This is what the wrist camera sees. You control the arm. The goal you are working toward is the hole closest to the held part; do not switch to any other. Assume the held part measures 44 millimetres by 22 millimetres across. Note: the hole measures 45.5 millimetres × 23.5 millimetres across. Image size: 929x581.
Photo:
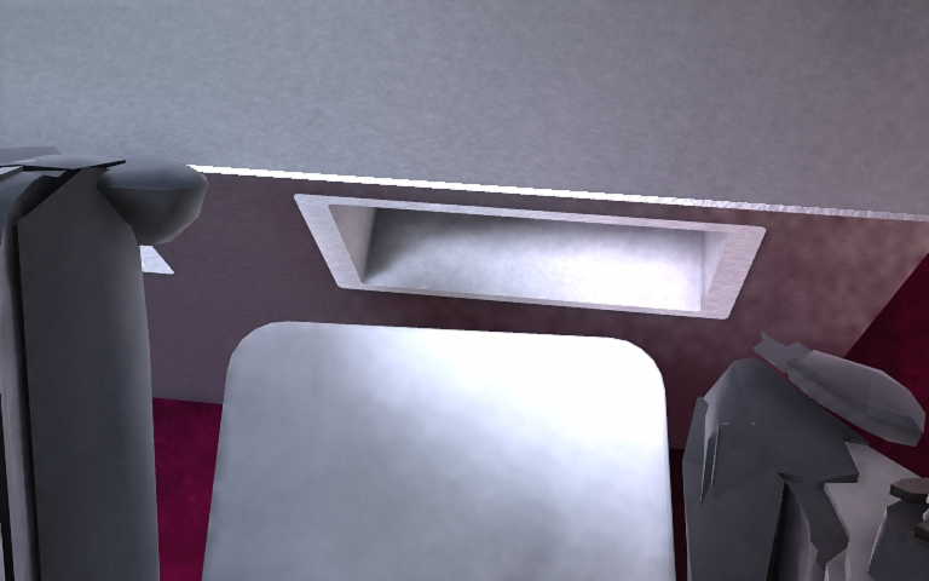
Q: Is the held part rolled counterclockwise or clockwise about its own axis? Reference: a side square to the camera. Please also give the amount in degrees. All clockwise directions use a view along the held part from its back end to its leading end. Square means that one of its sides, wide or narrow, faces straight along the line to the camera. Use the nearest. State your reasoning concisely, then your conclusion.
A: Across its leading end, its midline runs from (262, 353) to (622, 371)
Square to the camera, that would run from (263, 356) to (624, 368)
So it's rolled about 3° clockwise
=> 3 deg clockwise

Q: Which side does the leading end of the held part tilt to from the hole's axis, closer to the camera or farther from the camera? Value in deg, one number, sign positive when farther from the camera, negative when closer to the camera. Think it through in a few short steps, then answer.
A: If it were straight, the held part would be seen about 72° from end-on
It's seen about 71° from end-on
Its back end leans 72 - 71 = 1° closer to the camera, so its leading end points farther from the camera
=> 1

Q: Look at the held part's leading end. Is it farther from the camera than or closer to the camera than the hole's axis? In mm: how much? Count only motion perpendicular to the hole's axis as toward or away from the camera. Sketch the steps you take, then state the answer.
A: Leading end at (444, 362), hole at (525, 261)
Gap along the axis ≈ 16.3 mm
Pushed straight in, it lands at (462, 232)
Its miss has a component of 21.2 px closer to the camera
Scale that way ≈ 3.51 px/mm
Offset = 21.2 / 3.51 = 6.0 mm
=> 6.0 mm closer

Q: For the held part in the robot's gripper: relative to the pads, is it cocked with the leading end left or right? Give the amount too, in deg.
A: 1 deg right

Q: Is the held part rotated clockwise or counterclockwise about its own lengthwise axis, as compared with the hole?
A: clockwise

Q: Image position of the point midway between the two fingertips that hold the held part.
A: (439, 424)

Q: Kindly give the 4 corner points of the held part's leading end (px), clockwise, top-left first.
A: (250, 317), (646, 337), (602, 399), (272, 383)

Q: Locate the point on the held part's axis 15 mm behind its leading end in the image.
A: (440, 496)

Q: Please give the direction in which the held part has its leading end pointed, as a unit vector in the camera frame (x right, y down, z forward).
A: [0.02, -0.92, 0.39]

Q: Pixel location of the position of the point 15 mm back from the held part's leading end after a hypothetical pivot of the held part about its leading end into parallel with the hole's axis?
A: (426, 495)
